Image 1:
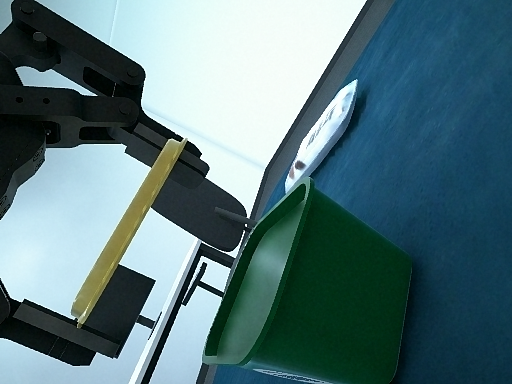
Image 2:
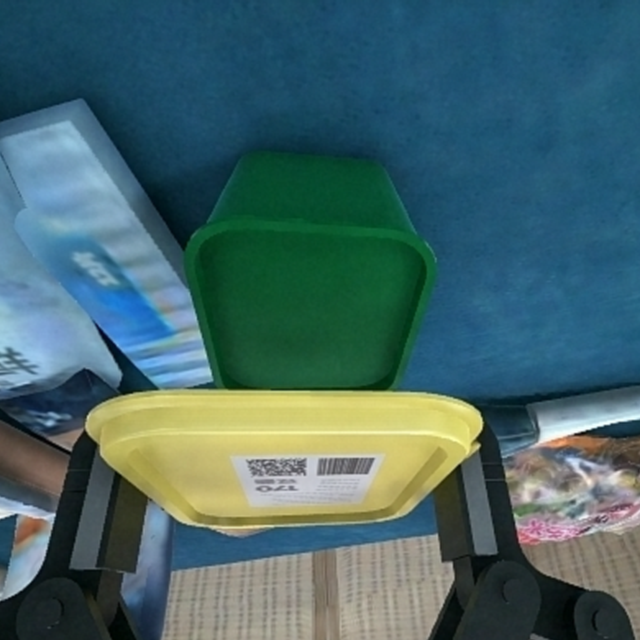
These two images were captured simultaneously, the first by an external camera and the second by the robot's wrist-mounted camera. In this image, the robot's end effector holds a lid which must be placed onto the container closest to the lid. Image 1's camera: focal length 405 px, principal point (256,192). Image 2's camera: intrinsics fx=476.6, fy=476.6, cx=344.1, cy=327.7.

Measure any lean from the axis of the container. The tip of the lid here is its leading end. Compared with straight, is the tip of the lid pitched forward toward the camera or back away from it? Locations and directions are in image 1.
The tip is pitched back away from the camera.
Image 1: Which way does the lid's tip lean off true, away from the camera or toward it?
Away
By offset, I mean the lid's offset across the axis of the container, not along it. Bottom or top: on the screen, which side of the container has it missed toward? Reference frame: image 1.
bottom
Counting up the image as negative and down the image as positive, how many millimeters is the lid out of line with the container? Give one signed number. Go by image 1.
+6.1 mm
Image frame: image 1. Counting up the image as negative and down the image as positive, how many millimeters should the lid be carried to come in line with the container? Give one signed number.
-6.1 mm
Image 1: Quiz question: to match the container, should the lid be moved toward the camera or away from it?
Toward it
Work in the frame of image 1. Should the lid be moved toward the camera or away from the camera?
toward the camera
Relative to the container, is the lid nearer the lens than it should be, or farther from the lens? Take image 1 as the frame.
Farther
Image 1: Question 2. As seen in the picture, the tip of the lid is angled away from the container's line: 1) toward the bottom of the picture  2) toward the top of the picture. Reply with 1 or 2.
1
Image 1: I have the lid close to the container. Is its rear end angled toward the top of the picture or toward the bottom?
Top
